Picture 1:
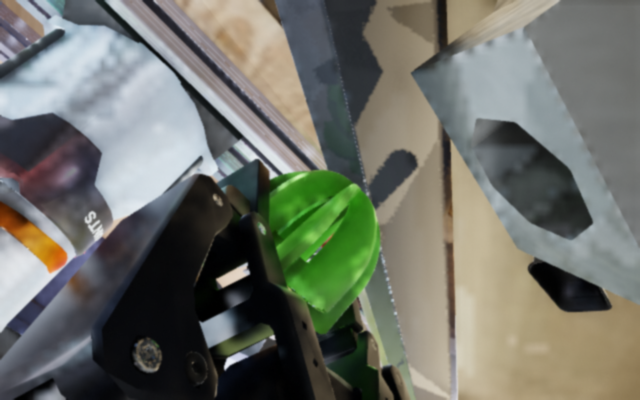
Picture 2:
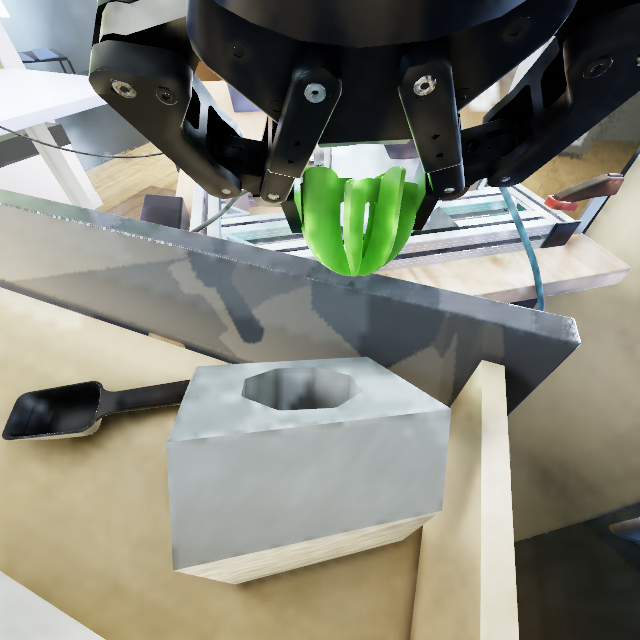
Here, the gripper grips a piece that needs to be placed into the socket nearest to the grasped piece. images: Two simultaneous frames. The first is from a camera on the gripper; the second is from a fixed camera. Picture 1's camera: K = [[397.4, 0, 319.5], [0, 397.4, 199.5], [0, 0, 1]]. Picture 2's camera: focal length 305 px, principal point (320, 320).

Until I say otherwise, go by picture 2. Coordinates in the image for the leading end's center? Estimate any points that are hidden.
(352, 275)
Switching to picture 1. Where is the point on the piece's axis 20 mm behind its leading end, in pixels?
(325, 223)
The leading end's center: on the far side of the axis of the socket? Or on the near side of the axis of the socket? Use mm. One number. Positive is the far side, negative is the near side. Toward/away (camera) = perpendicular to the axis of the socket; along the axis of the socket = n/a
3.5
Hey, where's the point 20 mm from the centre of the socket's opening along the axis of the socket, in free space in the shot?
(482, 208)
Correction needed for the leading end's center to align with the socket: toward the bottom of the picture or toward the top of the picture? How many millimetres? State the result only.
35.1 mm down
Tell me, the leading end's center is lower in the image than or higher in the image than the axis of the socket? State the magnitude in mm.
35.1 mm higher
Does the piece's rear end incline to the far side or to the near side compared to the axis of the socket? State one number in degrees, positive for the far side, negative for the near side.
-11
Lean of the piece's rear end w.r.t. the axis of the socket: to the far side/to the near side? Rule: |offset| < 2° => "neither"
Near side
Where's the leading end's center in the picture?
(359, 190)
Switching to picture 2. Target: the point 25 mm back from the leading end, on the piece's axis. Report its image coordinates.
(355, 227)
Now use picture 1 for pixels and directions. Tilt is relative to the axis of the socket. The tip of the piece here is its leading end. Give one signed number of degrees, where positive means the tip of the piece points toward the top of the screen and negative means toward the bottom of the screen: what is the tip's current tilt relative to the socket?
9
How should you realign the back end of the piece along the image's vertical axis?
Tilt it up
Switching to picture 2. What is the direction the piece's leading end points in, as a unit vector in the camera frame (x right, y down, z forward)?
[-0.01, 0.93, 0.38]
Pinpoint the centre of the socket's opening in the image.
(301, 384)
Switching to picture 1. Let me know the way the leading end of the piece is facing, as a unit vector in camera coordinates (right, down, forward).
[0.71, -0.67, 0.22]
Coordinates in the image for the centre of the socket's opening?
(523, 178)
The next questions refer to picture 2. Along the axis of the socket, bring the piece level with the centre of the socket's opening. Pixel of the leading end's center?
(349, 370)
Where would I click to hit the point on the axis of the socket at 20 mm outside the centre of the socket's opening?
(301, 345)
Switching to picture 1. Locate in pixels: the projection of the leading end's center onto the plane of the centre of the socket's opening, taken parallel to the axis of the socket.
(464, 114)
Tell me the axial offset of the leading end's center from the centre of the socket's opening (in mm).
54.4
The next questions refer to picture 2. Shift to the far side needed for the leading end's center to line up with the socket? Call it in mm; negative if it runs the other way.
-24.6
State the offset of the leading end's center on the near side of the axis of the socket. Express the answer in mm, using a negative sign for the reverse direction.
-24.6
